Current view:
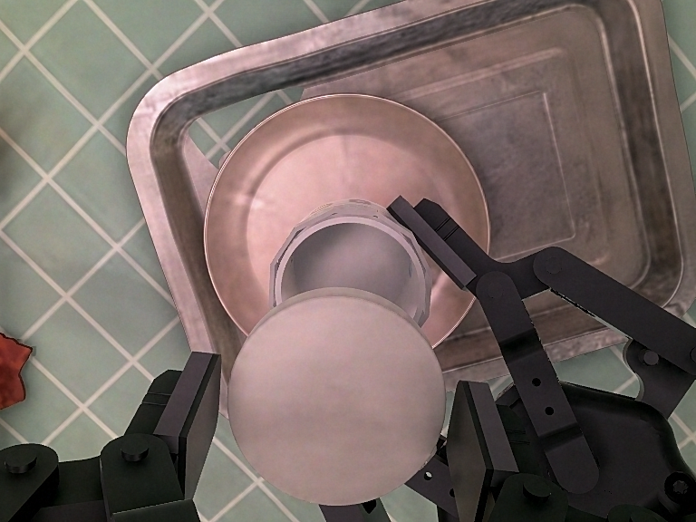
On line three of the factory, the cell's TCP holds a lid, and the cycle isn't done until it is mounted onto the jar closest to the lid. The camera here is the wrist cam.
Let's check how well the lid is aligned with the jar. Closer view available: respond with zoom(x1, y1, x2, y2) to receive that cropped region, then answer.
zoom(160, 132, 550, 522)
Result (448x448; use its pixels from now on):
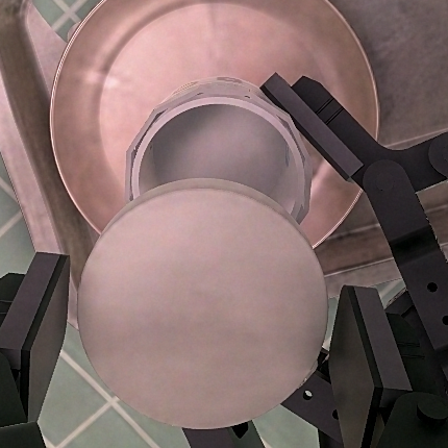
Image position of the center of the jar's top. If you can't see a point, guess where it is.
(218,182)
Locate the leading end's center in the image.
(210,299)
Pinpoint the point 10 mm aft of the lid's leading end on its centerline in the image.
(210,315)
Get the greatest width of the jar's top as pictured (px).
173 px
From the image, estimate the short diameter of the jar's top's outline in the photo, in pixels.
167 px
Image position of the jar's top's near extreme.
(218,96)
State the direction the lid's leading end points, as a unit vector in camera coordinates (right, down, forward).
[0.00, -0.15, 0.99]
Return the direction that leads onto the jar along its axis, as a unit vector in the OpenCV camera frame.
[0.00, -0.20, 0.98]
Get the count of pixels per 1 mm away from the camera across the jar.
3.7
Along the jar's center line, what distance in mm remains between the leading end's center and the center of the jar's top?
Unclear from nearly end-on: probably 30 to 52 mm. A side view would help.
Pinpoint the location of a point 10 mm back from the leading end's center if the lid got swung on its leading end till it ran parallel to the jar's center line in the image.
(210,317)
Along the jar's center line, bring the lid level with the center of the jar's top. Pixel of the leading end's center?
(211,248)
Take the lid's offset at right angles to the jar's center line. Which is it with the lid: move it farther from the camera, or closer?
Move it closer to the camera, 18.1 mm.
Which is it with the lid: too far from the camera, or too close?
Too far from the camera, 18.1 mm.
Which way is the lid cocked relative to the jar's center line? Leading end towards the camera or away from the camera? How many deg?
away, 3°
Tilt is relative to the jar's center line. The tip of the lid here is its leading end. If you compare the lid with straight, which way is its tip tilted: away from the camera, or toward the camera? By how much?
Away from the camera, 3 degrees
